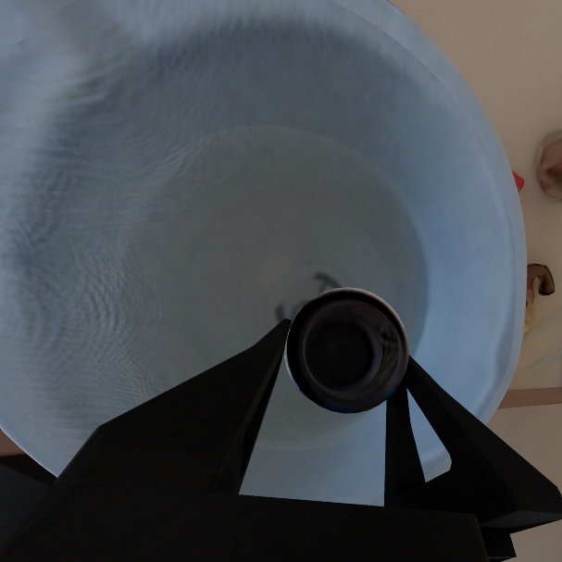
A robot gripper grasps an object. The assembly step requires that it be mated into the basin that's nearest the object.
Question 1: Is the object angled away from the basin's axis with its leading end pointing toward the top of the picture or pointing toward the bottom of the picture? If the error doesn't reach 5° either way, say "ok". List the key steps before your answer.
Leading end at [341, 352]
20 mm back along its center line: [352, 349]
If it were straight, that would be at [354, 365]
The difference has a component of 14.9 px toward the top of the picture
At about 2.24 px/mm, that's 14.9 / 2.24 = 6.7 mm
Its tail end leans asin(6.7 / 20) = 20° that way, so its leading end points toward the bottom of the picture
Final answer: Down
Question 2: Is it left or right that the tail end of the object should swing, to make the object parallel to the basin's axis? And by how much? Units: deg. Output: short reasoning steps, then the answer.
Leading end at [341, 352]
20 mm back along its center line: [352, 349]
If it were straight, that would be at [354, 365]
The difference has a component of 1.0 px left
At about 2.25 px/mm, that's 1.0 / 2.25 = 0.4 mm
Its tail end leans asin(0.4 / 20) = 1° that way, so its leading end points right
Final answer: 1° right
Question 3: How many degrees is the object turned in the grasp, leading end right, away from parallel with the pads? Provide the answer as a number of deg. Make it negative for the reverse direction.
0
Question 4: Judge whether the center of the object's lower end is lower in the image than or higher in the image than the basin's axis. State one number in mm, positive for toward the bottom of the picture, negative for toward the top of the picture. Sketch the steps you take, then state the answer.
Leading end at [341, 352], basin at [326, 326]
Gap along the axis ≈ 20.4 mm
Pushed straight in, it lands at [332, 343]
Its miss has a component of 17.7 px toward the bottom of the picture
Scale that way ≈ 1.71 px/mm
Offset = 17.7 / 1.71 = 10.4 mm
Final answer: 10.4
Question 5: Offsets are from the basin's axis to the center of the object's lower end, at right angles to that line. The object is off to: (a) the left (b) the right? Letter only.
b
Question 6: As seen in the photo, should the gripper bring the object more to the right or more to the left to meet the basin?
It should bring it more to the left.
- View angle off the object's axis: 13°
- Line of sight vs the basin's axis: 15°
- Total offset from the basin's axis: 10.9 mm
